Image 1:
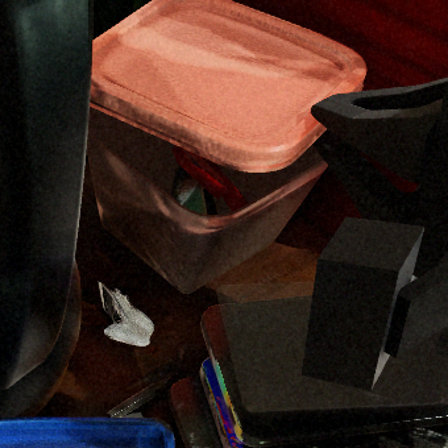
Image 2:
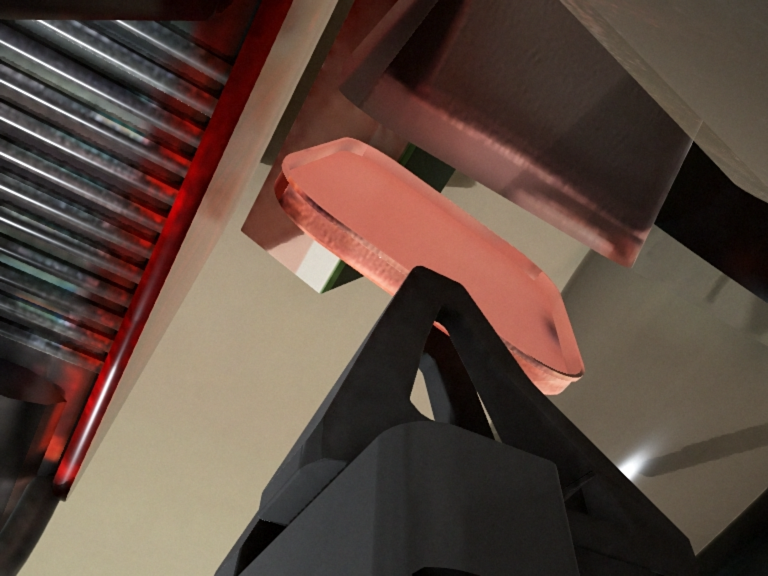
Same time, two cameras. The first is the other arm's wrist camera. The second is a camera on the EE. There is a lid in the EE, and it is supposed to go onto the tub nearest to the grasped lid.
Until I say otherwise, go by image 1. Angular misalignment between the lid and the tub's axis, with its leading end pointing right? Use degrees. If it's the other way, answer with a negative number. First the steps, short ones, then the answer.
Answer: Leading end at (216, 82)
10 mm back along its center line: (222, 58)
If it were straight, that would be at (221, 58)
The difference has a component of 0.6 px right
At about 2.33 px/mm, that's 0.6 / 2.33 = 0.3 mm
Its tail end leans asin(0.3 / 10) = 2° that way, so its leading end points left
=> -2

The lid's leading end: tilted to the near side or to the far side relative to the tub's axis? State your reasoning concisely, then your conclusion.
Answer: If it were straight, the lid would be seen about 60° from end-on
It's seen about 63° from end-on
Its tail end leans 63 - 60 = 3° to the far side, so its leading end points to the near side
=> near side

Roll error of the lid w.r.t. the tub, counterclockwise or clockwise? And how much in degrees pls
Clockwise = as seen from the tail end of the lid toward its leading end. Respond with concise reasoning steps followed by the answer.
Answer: Across its leading end, its midline runs from (115, 40) to (327, 128)
Matched to the tub, that would run from (135, 30) to (308, 141)
So it's rolled about 15° counterclockwise
=> counterclockwise, 15°

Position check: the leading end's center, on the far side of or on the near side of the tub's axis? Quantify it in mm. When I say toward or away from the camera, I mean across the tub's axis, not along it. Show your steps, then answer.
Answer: Image 1: leading end at (216, 82), tub at (209, 130)
Image 2: leading end at (447, 235), tub at (472, 152)
Let g be the gap along the axis, d the offset away from image 1's camera, and s the offset to the right in image 1
s ≈ -1.5 mm
In image 1 it looks 18.8 mm out along the axis: 0.84 g + 0.54 d = 18.8
In image 2 it looks 8.1 mm across the axis (right is positive): -0.93 d - 0.38 s = 8.1
Solving: g = 27.6 mm, d = -8.1 mm
=> near side, 8.1 mm

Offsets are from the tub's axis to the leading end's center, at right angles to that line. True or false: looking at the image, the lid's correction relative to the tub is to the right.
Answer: True

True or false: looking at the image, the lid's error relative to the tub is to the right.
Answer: False

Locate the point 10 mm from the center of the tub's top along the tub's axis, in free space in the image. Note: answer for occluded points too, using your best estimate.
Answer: (213, 110)

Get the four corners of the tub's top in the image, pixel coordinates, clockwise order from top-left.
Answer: (64, 117), (209, 47), (358, 143), (209, 230)

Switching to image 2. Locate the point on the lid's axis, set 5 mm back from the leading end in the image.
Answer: (438, 246)

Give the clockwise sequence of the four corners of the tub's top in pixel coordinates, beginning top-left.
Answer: (343, 57), (545, 180), (656, 287), (333, 97)

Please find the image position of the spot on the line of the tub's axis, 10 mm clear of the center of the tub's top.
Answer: (455, 178)

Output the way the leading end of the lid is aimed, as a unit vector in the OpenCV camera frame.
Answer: [0.55, -0.75, -0.37]

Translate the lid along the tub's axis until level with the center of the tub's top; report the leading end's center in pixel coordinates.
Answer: (493, 166)

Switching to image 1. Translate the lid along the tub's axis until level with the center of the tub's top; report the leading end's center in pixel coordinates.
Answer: (203, 140)
